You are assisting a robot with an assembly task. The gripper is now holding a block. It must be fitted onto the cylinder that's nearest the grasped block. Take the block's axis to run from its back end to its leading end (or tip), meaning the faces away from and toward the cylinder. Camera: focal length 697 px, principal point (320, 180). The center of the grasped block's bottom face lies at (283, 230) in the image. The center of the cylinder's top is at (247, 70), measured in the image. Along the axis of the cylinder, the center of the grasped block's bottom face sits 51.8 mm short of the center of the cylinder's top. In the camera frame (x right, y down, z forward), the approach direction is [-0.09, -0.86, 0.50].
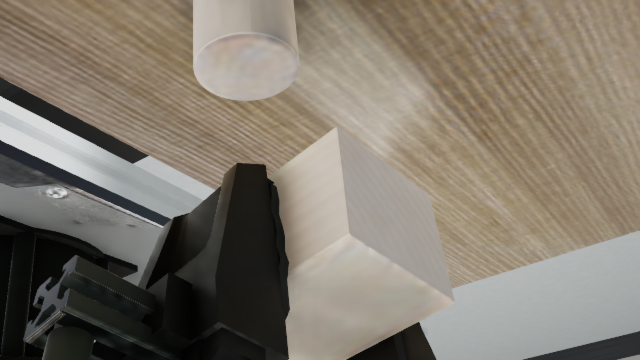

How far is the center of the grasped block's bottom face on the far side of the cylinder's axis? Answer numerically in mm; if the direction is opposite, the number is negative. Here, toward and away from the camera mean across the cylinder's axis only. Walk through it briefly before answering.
Leading end at (283, 230), cylinder at (247, 70)
Gap along the axis ≈ 51.8 mm
Pushed straight on, it lands at (271, 56)
Its miss has a component of 12.5 px towards the camera
Scale that way ≈ 2.41 px/mm
Offset = 12.5 / 2.41 = 5.2 mm
Answer: -5.2
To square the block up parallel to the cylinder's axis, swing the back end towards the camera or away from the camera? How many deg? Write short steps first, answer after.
If it were straight, the block would be seen about 64° from end-on
It's seen about 49° from end-on
Its back end leans 64 - 49 = 15° towards the camera, so its leading end points away from the camera
Answer: 15 degrees away
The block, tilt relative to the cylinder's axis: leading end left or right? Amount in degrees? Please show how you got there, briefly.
Leading end at (283, 230)
10 mm back along its center line: (283, 265)
If it were straight, that would be at (286, 271)
The difference has a component of 2.6 px left
At about 4.53 px/mm, that's 2.6 / 4.53 = 0.6 mm
Its back end leans asin(0.6 / 10) = 3° that way, so its leading end points right
Answer: 3 degrees right
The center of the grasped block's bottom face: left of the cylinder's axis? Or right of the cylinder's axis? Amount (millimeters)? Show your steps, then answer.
Leading end at (283, 230), cylinder at (247, 70)
Gap along the axis ≈ 51.8 mm
Pushed straight on, it lands at (271, 56)
Its miss has a component of 25.0 px right
Scale that way ≈ 3.72 px/mm
Offset = 25.0 / 3.72 = 6.7 mm
Answer: 6.7 mm right
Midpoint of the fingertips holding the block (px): (284, 240)
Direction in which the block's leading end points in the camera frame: [-0.04, -0.71, 0.71]
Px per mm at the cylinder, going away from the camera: 2.4
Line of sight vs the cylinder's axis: 51 degrees
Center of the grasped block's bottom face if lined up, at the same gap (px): (255, 242)
